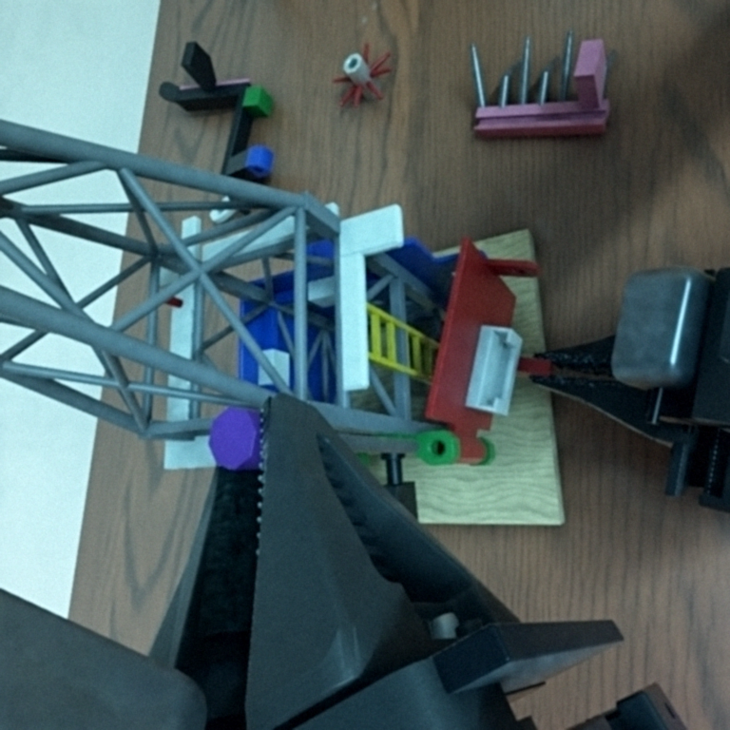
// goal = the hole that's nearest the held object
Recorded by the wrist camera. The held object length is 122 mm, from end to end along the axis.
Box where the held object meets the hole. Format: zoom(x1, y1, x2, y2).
zoom(370, 390, 470, 490)
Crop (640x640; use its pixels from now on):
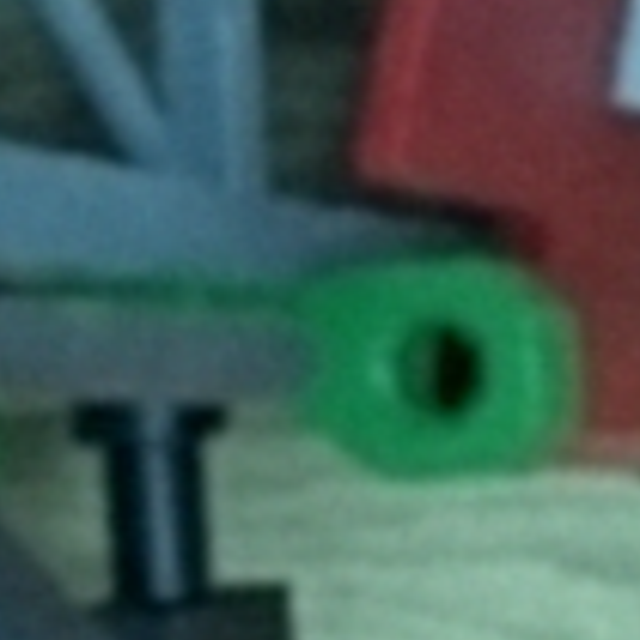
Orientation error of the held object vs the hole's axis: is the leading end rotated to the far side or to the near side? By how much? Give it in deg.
1° to the far side
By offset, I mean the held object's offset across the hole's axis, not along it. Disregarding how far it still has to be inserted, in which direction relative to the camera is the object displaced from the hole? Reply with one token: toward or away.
away
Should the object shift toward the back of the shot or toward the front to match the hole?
Toward the front
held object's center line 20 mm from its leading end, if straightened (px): (189,350)
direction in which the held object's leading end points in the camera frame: [0.48, 0.15, 0.87]
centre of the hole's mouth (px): (428,369)
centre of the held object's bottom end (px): (310,361)
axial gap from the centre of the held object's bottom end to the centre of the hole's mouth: 11 mm
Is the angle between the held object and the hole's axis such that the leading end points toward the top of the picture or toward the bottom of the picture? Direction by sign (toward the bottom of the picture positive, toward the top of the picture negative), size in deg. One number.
-1
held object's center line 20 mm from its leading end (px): (192,356)
